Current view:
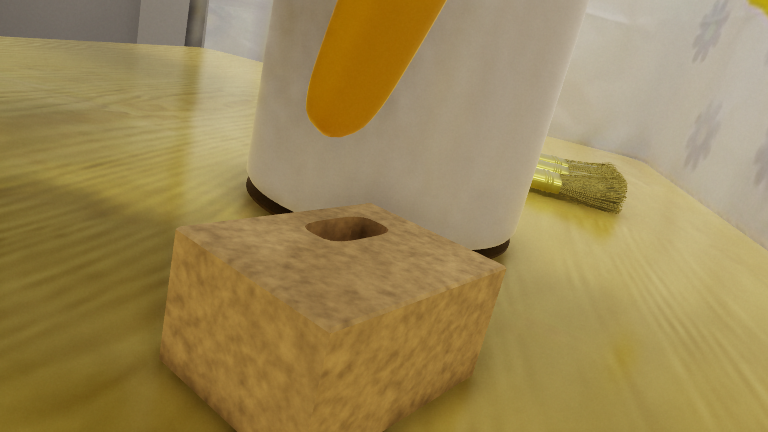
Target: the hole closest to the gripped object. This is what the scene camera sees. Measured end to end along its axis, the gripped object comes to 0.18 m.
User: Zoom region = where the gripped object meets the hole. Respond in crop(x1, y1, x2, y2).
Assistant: crop(120, 0, 550, 430)
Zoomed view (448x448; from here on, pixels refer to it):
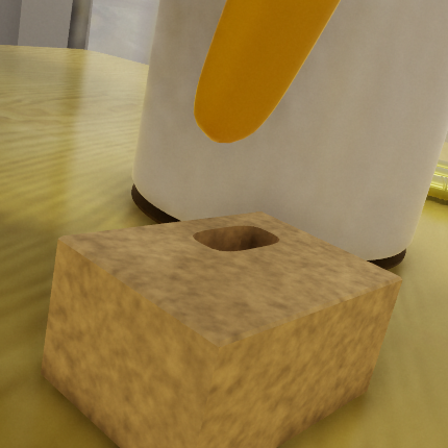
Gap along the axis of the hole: 23.2 mm
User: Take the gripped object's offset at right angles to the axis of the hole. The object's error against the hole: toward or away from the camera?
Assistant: Toward
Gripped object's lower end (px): x=218, y=137
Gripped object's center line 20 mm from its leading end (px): x=264, y=42
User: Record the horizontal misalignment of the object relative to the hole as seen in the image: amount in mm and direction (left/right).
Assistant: 8.3 mm left
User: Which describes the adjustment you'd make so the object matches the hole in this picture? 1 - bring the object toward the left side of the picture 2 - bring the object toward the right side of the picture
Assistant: 2
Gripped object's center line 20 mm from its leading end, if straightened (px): x=240, y=31
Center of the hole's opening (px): x=237, y=237
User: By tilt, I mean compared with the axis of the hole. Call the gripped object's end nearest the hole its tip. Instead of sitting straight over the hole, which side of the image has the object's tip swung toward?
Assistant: Left
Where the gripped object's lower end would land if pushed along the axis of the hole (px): x=196, y=247
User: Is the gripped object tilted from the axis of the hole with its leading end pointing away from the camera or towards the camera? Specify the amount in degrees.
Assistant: Away, 11°
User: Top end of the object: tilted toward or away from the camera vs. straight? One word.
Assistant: toward
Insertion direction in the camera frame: [-0.23, 0.93, 0.29]
